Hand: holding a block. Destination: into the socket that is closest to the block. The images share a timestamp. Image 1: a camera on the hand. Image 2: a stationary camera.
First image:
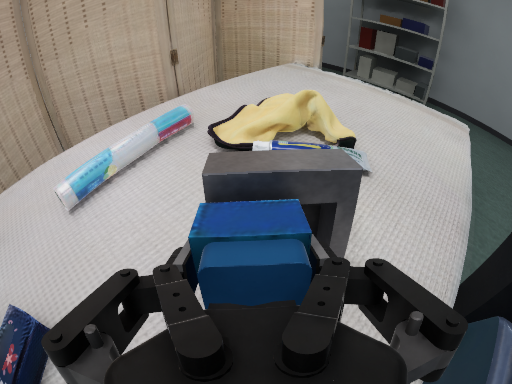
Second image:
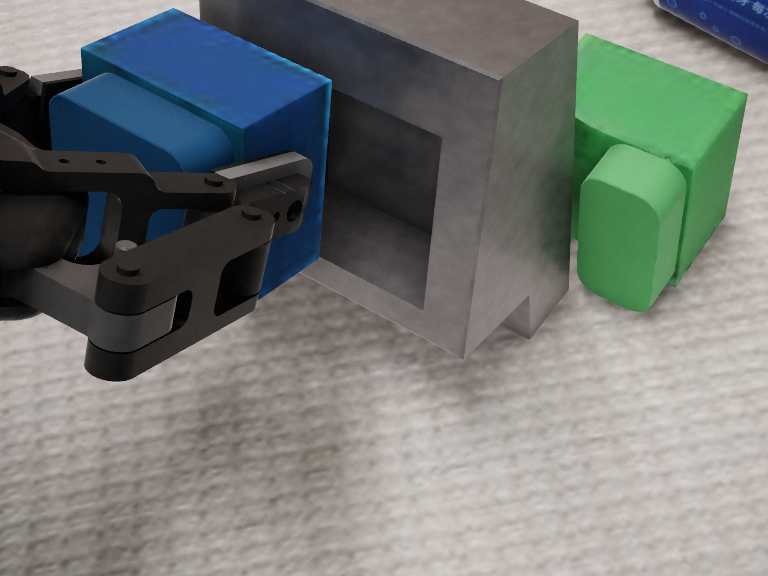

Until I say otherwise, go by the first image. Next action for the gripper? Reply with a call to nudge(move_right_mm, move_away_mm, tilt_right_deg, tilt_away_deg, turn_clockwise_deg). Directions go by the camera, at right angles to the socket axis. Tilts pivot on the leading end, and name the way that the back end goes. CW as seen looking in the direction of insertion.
nudge(28.6, 16.1, 1, 3, 0)
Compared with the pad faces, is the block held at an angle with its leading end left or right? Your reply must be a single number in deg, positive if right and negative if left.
0
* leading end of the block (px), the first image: (250, 242)
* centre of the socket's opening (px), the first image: (290, 241)
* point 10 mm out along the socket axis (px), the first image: (293, 250)
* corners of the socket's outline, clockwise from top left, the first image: (246, 207), (337, 202), (324, 267), (250, 274)
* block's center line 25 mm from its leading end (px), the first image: (251, 266)
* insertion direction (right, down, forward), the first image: [-0.06, -0.47, 0.88]
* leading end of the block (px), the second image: (247, 134)
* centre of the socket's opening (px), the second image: (346, 187)
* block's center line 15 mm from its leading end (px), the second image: (214, 153)
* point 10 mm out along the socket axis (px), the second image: (326, 202)
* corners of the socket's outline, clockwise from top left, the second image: (266, 58), (442, 137), (423, 310), (266, 229)
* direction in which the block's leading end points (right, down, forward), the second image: [0.60, -0.45, 0.66]
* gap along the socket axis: 11.2 mm
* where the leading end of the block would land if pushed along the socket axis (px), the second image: (270, 119)
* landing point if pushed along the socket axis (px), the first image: (250, 232)
